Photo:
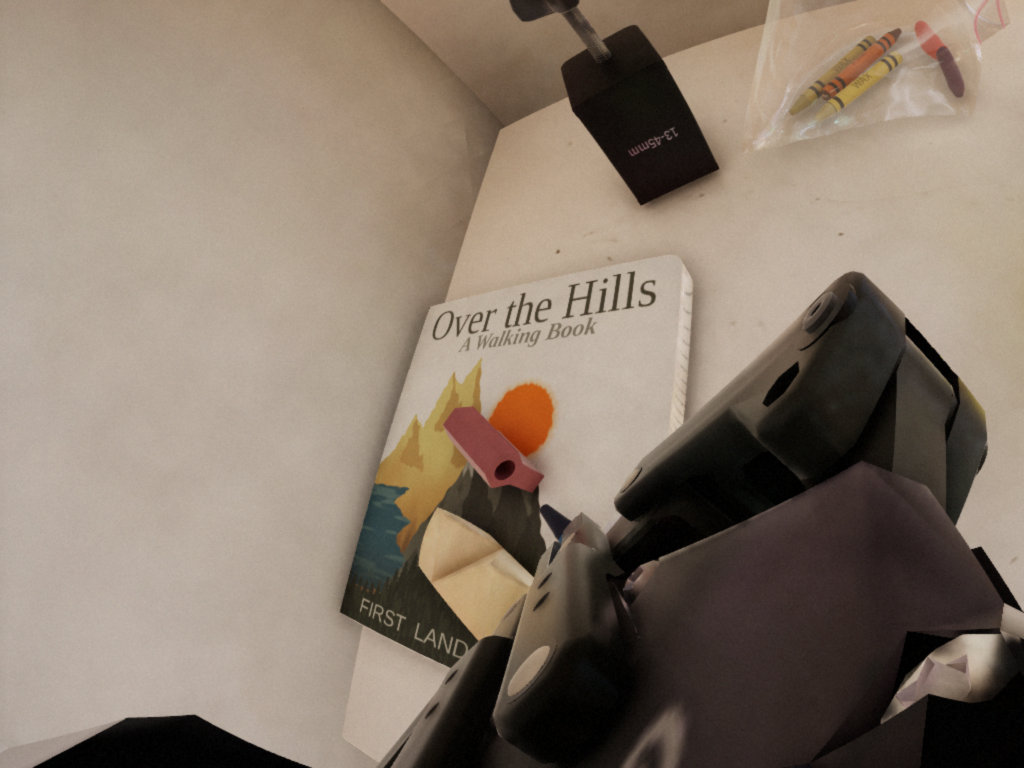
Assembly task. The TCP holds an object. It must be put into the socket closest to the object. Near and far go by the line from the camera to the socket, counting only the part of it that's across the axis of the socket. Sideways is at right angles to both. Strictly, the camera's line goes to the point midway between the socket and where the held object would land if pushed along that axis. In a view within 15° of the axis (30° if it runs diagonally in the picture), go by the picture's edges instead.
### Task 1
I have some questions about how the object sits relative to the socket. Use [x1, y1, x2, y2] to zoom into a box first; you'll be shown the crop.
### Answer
[400, 370, 560, 530]
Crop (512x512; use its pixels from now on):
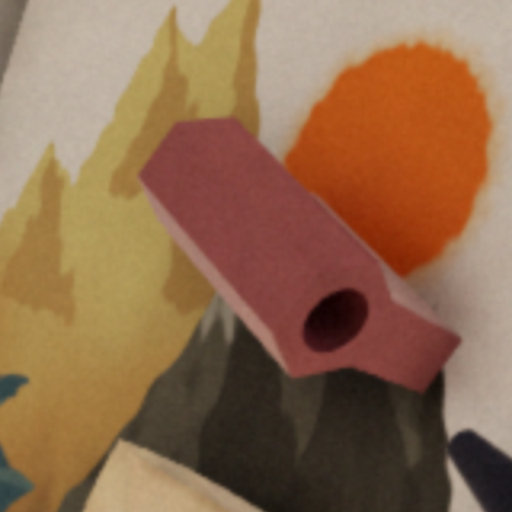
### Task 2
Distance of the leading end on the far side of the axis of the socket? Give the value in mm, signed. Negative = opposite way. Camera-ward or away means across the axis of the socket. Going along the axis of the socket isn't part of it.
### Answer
-8
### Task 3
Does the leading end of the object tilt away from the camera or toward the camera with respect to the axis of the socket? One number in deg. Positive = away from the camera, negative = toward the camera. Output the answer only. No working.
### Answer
-5
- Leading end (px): (458, 440)
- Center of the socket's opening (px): (336, 321)
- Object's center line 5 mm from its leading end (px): (489, 473)
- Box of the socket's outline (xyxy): [302, 288, 368, 352]
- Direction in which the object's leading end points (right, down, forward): [-0.56, -0.49, 0.67]
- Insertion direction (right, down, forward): [-0.53, -0.44, 0.73]
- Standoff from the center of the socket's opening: 29 mm
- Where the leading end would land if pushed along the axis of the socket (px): (309, 282)
